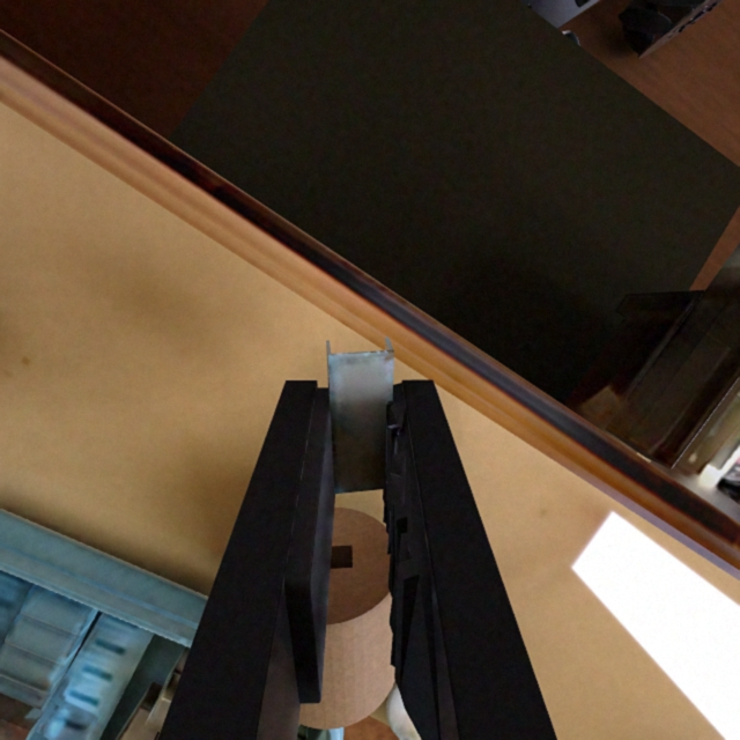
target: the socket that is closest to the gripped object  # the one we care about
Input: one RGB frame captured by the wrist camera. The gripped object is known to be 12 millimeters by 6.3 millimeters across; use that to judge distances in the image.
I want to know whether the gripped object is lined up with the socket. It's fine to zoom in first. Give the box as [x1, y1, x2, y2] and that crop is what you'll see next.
[140, 230, 570, 660]
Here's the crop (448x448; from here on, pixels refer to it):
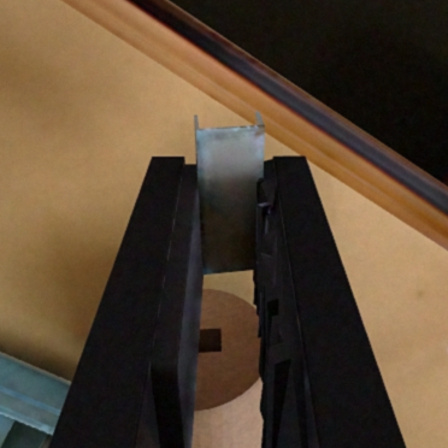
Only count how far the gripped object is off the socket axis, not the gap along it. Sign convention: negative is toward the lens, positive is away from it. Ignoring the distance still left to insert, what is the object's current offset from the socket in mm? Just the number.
-2.7
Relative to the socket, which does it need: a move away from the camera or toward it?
away
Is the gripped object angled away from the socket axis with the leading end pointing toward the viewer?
no
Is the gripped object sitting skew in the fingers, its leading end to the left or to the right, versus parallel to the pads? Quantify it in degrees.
0 deg
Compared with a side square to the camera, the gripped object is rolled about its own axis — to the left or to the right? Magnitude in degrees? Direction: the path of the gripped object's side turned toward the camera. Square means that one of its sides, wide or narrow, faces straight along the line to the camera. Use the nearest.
right, 7 deg
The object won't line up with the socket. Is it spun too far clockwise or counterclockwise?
It's spun 4° too far counterclockwise.
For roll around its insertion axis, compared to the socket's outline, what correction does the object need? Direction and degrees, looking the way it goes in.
Clockwise 4°
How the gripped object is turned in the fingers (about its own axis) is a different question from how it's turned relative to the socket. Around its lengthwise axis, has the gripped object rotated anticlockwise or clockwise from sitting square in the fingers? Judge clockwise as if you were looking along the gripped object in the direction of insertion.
anticlockwise
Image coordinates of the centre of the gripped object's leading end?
(229, 261)
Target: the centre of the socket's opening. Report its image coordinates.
(194, 341)
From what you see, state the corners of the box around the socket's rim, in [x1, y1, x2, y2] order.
[166, 328, 221, 354]
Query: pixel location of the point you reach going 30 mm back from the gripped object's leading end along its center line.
(228, 135)
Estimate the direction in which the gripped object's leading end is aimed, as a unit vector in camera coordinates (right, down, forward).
[0.00, 0.88, 0.48]
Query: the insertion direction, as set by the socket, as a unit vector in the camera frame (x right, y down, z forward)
[0.01, 0.91, 0.41]
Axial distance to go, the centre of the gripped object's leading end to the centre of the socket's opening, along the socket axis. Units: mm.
24.6 mm
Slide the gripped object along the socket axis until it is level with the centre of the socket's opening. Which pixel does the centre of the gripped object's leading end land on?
(231, 347)
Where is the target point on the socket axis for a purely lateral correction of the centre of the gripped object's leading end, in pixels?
(189, 256)
